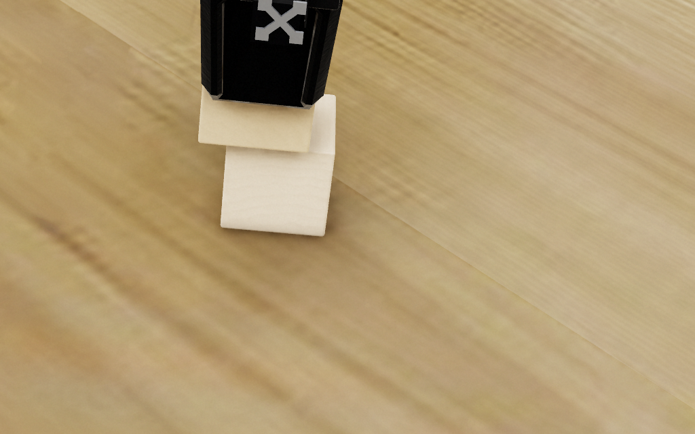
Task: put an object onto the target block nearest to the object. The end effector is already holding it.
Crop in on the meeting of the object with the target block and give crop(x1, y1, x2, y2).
crop(70, 0, 350, 280)
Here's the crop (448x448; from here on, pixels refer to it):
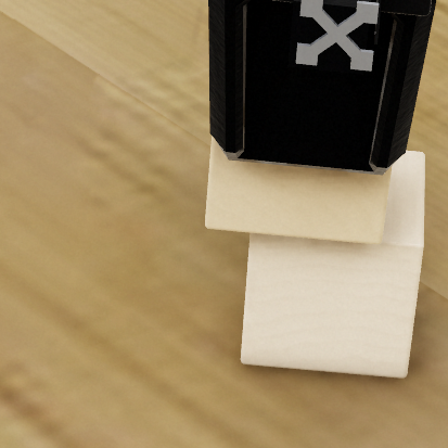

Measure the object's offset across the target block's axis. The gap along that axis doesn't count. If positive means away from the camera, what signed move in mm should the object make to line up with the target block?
+6.2 mm

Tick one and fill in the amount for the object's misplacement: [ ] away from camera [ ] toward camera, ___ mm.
Toward camera, 6.2 mm
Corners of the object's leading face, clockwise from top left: (214, 132), (382, 148), (381, 247), (204, 230)
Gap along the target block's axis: 0.32 cm
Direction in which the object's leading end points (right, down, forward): [-0.13, 0.78, 0.61]

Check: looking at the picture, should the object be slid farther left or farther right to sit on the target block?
Farther right

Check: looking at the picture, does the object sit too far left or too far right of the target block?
Too far left
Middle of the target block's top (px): (340, 188)
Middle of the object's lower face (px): (296, 188)

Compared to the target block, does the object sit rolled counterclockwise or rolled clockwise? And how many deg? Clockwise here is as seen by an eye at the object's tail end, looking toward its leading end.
Counterclockwise, 1 deg
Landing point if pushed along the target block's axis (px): (294, 204)

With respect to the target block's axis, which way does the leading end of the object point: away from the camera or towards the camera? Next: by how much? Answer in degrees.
Away, 1 deg

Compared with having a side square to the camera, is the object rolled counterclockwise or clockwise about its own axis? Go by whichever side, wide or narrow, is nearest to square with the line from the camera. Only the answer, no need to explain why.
Counterclockwise
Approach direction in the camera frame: [-0.11, 0.79, 0.60]
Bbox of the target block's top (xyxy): [249, 134, 426, 245]
